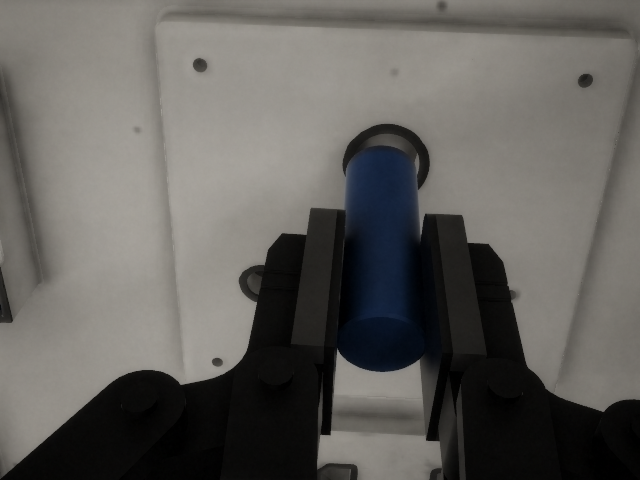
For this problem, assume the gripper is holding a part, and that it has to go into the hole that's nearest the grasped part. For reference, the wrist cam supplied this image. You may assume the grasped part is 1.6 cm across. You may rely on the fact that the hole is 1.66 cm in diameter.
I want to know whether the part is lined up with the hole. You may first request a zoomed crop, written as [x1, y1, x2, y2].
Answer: [170, 0, 530, 360]
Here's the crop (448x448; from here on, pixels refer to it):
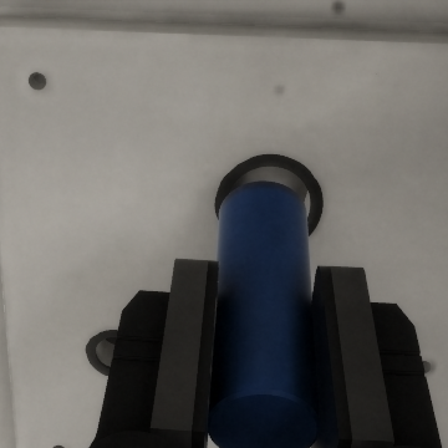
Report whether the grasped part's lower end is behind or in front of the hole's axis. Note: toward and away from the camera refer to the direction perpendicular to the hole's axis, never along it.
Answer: In front
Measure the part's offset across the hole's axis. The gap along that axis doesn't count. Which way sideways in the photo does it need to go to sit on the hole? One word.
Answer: right
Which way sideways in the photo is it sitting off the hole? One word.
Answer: left
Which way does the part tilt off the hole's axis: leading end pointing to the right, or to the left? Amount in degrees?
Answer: Right, 2°
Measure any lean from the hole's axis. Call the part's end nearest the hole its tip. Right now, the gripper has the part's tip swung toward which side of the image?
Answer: Right
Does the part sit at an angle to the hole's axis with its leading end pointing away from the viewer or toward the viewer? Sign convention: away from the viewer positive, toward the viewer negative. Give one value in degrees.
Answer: -12
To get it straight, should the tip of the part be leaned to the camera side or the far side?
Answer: Lean it 12° to the far side.
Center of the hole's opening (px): [268, 205]
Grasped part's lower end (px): [262, 215]
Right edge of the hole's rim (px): [310, 202]
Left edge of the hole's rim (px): [226, 208]
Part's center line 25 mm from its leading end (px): [262, 308]
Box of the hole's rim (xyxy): [227, 166, 310, 242]
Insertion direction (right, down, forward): [0.05, -0.50, 0.86]
